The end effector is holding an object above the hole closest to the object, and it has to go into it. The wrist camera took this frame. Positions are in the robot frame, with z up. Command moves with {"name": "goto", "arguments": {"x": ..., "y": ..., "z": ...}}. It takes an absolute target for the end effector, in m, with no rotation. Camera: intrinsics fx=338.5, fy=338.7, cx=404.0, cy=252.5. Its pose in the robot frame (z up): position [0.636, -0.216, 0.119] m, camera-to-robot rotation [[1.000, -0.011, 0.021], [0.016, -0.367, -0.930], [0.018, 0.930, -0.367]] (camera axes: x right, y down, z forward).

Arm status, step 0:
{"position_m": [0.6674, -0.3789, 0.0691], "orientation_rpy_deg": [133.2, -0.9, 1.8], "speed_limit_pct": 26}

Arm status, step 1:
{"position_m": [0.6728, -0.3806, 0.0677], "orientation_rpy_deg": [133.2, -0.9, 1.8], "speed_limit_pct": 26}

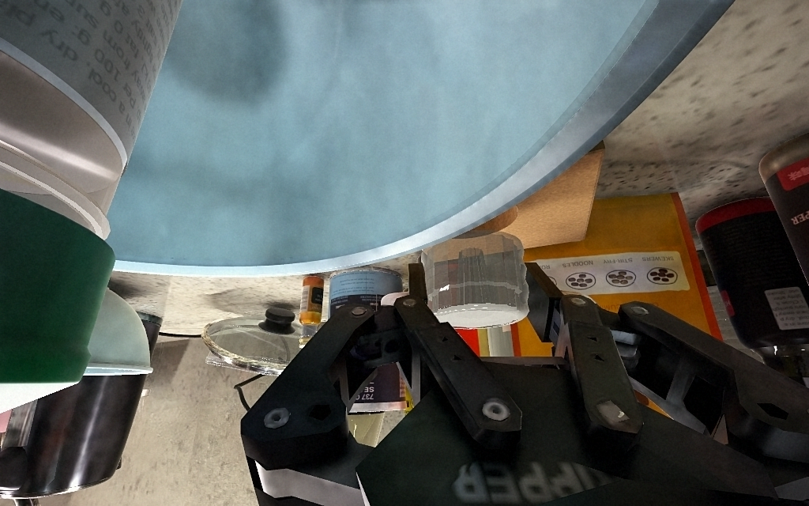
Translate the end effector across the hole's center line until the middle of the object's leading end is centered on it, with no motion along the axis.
{"name": "goto", "arguments": {"x": 0.6734, "y": -0.3832, "z": 0.0677}}
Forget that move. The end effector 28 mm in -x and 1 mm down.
{"name": "goto", "arguments": {"x": 0.6448, "y": -0.3806, "z": 0.0667}}
